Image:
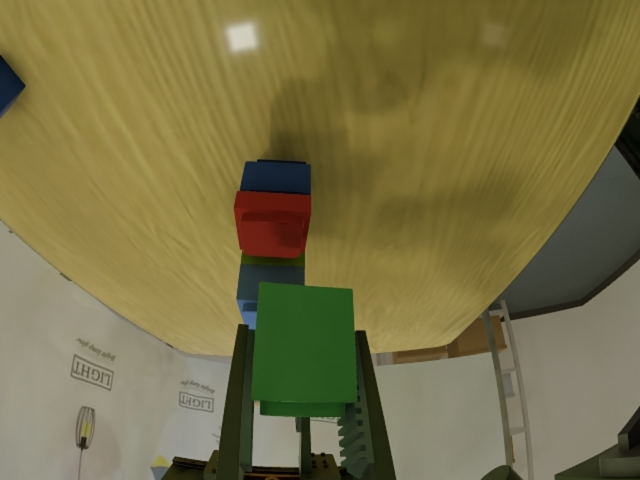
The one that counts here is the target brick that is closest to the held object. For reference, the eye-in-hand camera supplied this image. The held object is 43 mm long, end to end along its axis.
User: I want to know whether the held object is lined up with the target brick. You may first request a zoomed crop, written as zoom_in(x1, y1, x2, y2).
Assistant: zoom_in(150, 180, 450, 480)
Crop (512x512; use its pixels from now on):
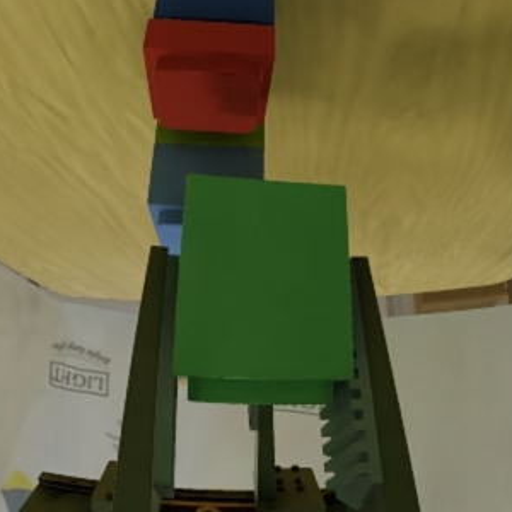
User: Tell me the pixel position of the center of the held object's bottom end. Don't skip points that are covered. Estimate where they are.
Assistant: (258,208)
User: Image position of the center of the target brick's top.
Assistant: (206,105)
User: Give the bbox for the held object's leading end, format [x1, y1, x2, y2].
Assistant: [187, 173, 346, 233]
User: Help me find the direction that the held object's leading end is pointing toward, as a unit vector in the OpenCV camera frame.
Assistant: [0.00, -0.84, 0.54]
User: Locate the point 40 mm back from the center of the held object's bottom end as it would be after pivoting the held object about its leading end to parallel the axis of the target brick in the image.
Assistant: (257,388)
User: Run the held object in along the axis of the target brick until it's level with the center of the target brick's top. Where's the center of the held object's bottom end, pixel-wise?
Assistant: (260,101)
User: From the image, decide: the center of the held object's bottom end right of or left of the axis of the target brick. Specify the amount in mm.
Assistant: right, 13.5 mm
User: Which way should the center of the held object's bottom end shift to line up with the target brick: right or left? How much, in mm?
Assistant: left, 13.5 mm
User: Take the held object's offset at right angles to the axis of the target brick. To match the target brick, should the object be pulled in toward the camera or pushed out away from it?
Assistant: Pushed out
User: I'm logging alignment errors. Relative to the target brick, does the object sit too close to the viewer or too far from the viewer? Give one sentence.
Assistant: It sits too close to the viewer.
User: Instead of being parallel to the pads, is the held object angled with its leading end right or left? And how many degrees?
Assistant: 0°
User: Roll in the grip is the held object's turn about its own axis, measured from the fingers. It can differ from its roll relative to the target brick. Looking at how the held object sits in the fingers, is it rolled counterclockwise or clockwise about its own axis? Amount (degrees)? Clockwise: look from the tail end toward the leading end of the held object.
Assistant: 0°
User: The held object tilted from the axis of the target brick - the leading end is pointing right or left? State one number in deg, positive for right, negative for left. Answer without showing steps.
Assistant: 1
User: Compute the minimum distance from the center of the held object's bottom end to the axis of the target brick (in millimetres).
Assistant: 13.8 mm
